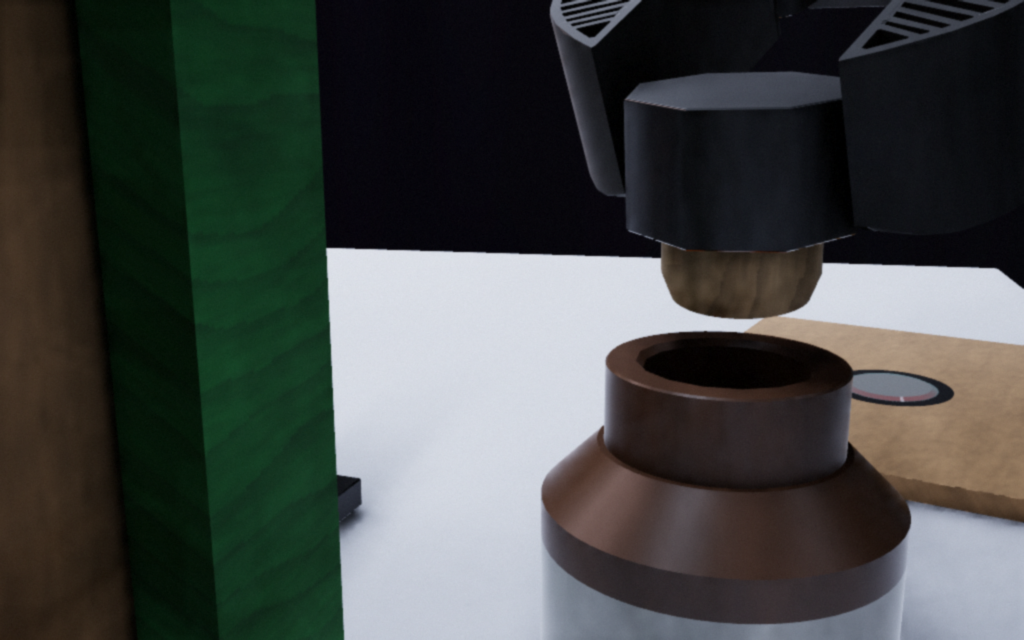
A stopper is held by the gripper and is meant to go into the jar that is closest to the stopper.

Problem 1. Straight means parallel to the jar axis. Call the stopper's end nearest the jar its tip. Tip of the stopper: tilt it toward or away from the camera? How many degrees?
Toward, 7°
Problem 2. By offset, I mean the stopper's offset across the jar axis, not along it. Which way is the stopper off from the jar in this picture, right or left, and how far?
Right, 1.3 mm
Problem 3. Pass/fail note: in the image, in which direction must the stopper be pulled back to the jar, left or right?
Left
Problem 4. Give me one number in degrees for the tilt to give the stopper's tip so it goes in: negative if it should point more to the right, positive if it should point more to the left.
+2°
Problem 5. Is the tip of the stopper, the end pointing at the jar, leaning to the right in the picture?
Yes
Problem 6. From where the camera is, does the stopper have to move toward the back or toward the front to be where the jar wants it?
front
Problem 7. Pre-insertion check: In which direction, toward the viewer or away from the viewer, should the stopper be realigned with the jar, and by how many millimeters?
Toward the viewer, 3.2 mm
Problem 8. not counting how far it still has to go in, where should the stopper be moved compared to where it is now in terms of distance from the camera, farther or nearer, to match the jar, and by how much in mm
nearer, 3.2 mm
